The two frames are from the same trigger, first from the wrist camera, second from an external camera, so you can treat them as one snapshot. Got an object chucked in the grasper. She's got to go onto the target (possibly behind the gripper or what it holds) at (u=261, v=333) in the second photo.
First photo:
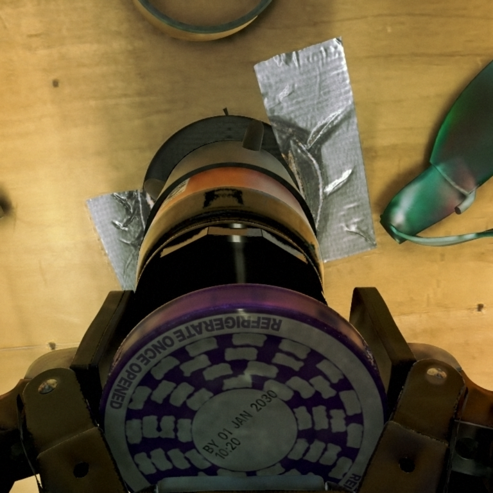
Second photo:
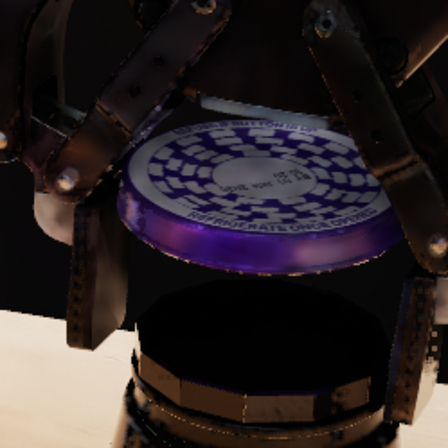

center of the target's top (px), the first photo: (231, 325)
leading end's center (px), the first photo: (244, 406)
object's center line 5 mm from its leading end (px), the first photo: (244, 421)
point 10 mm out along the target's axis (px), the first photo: (230, 344)
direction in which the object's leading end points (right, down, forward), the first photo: [-0.01, -0.34, 0.94]
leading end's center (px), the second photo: (262, 209)
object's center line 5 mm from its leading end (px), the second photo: (263, 189)
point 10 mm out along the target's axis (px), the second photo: (264, 295)
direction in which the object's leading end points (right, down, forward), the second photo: [-0.01, 0.89, 0.45]
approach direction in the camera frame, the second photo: [-0.01, 0.90, 0.43]
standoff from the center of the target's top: 2.94 cm
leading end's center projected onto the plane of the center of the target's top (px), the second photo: (255, 322)
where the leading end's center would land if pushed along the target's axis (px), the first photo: (241, 338)
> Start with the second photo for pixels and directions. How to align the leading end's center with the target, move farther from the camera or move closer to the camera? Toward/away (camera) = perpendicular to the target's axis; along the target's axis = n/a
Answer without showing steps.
closer
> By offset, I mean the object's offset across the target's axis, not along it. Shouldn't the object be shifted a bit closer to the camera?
Yes
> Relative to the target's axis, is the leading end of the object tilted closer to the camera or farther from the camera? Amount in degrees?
1° farther
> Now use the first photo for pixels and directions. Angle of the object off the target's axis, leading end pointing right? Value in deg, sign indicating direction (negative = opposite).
1
